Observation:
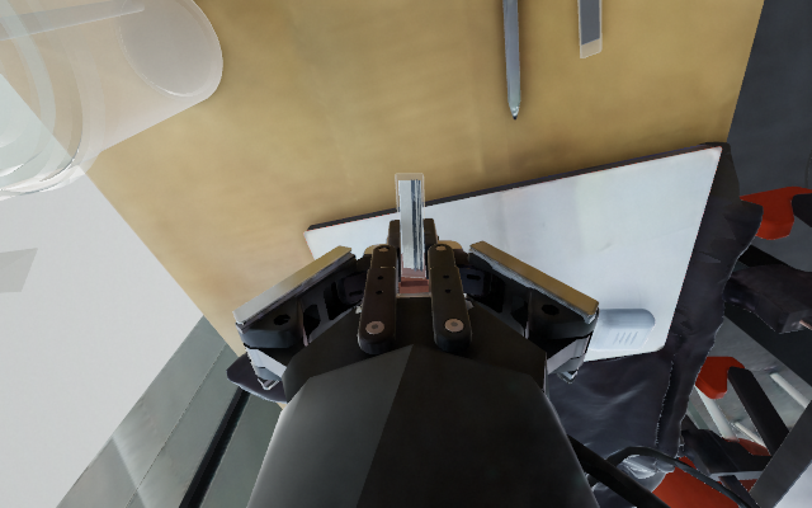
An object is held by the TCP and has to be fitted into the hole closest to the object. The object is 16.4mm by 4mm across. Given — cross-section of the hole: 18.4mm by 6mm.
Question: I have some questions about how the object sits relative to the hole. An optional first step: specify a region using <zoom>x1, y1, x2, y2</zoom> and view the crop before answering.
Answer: <zoom>340, 200, 470, 330</zoom>
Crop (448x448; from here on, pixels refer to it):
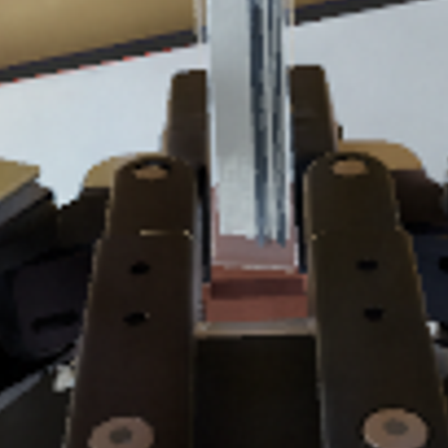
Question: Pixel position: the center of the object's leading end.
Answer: [255, 264]
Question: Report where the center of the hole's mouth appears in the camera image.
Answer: [257, 288]
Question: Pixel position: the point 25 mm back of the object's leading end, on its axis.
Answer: [249, 144]
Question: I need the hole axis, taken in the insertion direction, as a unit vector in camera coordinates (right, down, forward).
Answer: [0.04, 0.84, 0.54]
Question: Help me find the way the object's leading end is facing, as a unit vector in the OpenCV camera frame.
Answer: [0.05, 0.90, 0.43]
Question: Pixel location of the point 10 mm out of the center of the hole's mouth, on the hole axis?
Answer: [255, 246]
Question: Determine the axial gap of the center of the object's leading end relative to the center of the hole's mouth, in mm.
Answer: 4.2
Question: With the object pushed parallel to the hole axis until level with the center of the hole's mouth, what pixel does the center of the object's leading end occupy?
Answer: [255, 281]
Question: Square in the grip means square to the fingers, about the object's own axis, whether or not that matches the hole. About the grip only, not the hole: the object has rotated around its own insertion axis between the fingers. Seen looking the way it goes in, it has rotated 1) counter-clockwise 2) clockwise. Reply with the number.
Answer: 2
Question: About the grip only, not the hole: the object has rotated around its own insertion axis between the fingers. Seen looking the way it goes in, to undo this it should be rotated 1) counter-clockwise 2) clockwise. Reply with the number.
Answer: 1
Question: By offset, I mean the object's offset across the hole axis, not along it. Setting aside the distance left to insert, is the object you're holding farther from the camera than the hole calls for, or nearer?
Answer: Farther
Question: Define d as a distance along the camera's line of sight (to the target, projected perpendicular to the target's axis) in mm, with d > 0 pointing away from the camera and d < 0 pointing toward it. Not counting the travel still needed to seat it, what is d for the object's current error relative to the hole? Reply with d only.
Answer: 2.1
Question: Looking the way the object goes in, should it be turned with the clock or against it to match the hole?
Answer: Against it
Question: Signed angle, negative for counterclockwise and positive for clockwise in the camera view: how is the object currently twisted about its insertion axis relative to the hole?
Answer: 12°
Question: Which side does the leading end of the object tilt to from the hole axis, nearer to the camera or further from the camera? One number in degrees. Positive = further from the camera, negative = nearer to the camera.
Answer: -7
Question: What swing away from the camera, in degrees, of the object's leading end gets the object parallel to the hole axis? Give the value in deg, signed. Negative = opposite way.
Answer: 7
